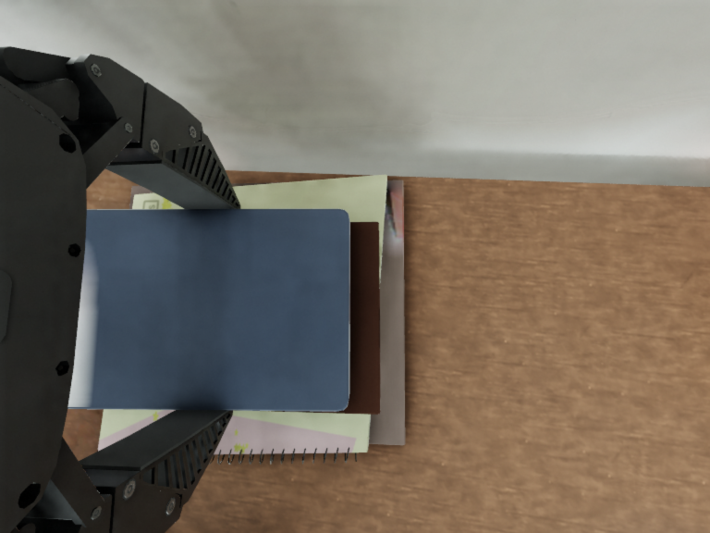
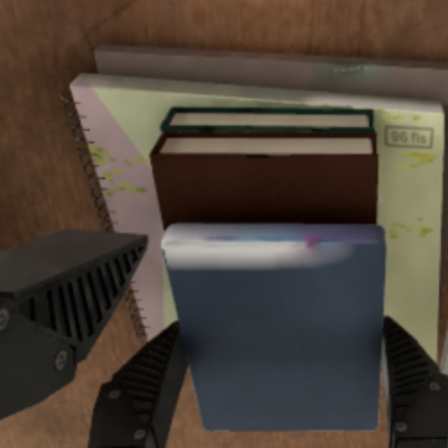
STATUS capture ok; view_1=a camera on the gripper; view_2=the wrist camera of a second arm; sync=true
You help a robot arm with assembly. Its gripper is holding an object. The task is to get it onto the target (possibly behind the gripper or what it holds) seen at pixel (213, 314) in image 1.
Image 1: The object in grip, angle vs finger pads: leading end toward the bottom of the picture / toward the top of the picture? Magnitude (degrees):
Up, 1°
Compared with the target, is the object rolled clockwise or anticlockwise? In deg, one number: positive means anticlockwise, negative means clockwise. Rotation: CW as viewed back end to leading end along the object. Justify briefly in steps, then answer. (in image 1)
Across its leading end, its midline runs from (211, 402) to (219, 214)
Matched to the target, that would run from (212, 402) to (219, 214)
So it's rolled about 0°
=> 0
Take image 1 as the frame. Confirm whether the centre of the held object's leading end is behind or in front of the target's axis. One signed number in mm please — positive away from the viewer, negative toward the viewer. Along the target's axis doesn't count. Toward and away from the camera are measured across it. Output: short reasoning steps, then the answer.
Image 1: leading end at (216, 306), target at (213, 314)
Image 2: leading end at (285, 330), target at (277, 309)
Let g be the gap along the axis, d the offset away from image 1's camera, and s the offset downward in image 1
s ≈ -4.8 mm
In image 1 it looks -1.5 mm out along the axis: 0.47 g + 0.88 d + 0.02 s = -1.5
In image 2 it looks 10.2 mm out along the axis: 0.68 g - 0.71 d + 0.18 s = 10.2
Solving: g = 9.4 mm, d = -6.6 mm
=> -6.6
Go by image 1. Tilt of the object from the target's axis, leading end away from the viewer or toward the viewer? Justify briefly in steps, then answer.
Leading end at (216, 306)
10 mm back along its center line: (207, 306)
If it were straight, that would be at (206, 306)
The difference has a component of 1.2 px toward the viewer
At about 1.82 px/mm, that's 1.2 / 1.82 = 0.7 mm
Its back end leans asin(0.7 / 10) = 4° that way, so its leading end points away from the viewer
=> Away
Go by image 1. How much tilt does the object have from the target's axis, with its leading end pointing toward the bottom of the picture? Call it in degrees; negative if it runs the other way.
-1
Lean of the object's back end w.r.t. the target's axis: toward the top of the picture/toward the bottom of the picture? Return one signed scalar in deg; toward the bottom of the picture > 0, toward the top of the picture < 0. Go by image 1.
1
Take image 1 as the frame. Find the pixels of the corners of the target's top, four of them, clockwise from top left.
(67, 226), (379, 220), (381, 415), (51, 406)
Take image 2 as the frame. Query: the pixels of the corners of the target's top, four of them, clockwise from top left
(147, 153), (380, 154), (372, 424), (200, 425)
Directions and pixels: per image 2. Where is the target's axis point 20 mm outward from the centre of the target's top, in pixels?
(273, 336)
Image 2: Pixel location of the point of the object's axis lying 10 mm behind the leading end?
(284, 344)
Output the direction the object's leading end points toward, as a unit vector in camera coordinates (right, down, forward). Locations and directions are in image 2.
[-0.02, -0.58, 0.81]
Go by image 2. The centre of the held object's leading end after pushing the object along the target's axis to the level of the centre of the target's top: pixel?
(287, 318)
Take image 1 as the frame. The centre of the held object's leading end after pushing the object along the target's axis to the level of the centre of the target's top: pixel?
(224, 305)
